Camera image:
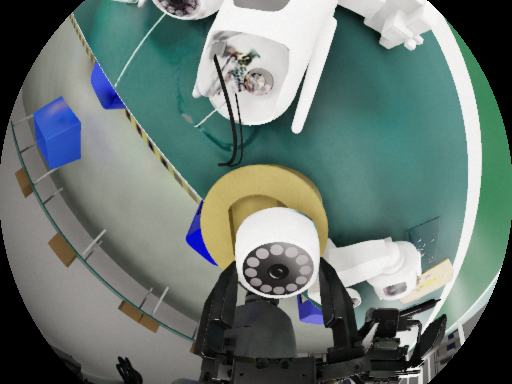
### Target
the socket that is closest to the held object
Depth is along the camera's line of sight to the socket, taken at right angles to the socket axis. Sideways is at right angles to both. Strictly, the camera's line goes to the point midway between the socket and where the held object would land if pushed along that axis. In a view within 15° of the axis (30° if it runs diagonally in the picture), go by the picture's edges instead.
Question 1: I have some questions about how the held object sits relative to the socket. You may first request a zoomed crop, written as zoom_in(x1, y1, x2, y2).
zoom_in(200, 120, 390, 310)
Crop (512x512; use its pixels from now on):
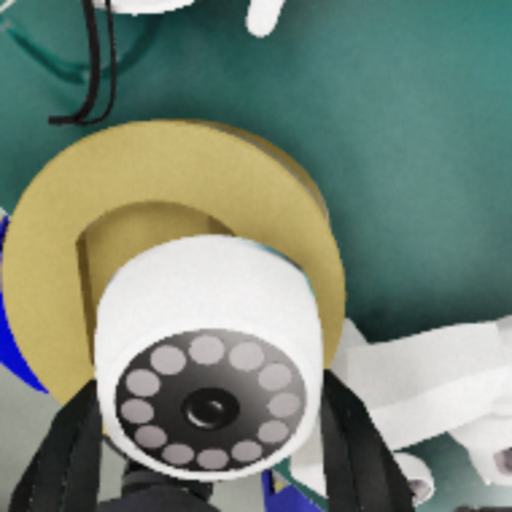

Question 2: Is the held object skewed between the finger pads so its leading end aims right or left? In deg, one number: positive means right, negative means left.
-1

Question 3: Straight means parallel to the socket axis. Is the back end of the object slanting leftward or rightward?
It slants rightward.

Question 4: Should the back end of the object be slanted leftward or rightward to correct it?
It should be slanted leftward.
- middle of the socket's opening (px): (158, 307)
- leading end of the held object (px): (210, 352)
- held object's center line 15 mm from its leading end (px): (210, 380)
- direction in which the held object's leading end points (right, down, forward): [0.11, -0.25, 0.96]
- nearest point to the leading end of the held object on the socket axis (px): (138, 336)
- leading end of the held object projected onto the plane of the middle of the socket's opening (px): (220, 320)
